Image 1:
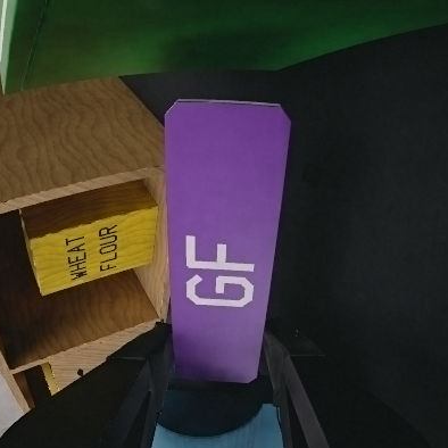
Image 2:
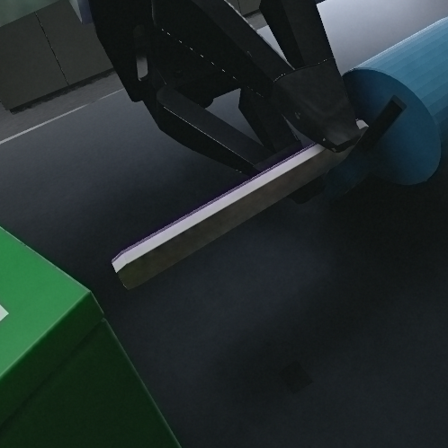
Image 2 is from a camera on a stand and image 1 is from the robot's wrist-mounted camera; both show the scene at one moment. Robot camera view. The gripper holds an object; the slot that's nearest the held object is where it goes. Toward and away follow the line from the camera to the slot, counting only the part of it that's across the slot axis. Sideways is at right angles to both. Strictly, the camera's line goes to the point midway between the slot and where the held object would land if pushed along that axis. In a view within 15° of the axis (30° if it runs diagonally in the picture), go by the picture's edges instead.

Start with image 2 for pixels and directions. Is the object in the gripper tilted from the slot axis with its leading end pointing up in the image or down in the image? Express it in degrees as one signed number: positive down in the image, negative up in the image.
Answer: 3
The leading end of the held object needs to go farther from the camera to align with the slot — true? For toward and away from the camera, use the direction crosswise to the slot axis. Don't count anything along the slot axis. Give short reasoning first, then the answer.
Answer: Image 2: leading end at (353, 139), slot at (378, 128)
Image 1: leading end at (215, 377), slot at (201, 385)
Let g be the gap along the axis, d the offset away from image 2's camera, and s the offset downward in image 2
s ≈ -1.5 mm
In image 2 it looks 8.7 mm out along the axis: 0.76 g + 0.65 d = 8.7
In image 1 it looks 4.6 mm across the axis (right is positive): 0.96 d + 0.29 s = 4.6
Solving: g = 7.0 mm, d = 5.2 mm
Answer: no
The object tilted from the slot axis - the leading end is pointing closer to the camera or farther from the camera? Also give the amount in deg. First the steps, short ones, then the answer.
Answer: If it were straight, the object would be seen about 53° from end-on
It's seen about 54° from end-on
Its tail end leans 54 - 53 = 1° farther from the camera, so its leading end points closer to the camera
Answer: 1° closer
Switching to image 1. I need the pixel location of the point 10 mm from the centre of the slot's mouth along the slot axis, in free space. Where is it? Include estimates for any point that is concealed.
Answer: (201, 364)
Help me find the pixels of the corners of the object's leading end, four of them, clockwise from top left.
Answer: (180, 371), (252, 375), (252, 383), (178, 379)
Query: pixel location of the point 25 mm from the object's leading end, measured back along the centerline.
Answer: (218, 319)
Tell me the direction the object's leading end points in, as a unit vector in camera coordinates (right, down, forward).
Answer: [-0.04, 0.74, 0.67]
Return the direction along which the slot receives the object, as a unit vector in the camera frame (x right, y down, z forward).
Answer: [-0.02, 0.77, 0.64]
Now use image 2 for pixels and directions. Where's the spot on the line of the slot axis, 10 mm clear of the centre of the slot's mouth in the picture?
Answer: (358, 142)
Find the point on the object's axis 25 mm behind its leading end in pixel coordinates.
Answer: (296, 173)
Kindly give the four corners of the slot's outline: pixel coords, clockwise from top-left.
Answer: (391, 99), (403, 109), (367, 153), (358, 143)
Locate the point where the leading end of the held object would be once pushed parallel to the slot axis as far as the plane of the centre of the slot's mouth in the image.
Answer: (367, 130)
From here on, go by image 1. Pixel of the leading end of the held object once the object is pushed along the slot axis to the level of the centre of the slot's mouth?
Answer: (215, 392)
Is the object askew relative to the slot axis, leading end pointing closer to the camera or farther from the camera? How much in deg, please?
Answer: 3° farther
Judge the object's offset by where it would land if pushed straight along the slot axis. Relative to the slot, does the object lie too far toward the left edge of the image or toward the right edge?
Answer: It lies too far toward the right edge.
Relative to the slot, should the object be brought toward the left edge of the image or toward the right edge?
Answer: It should be brought toward the left edge.
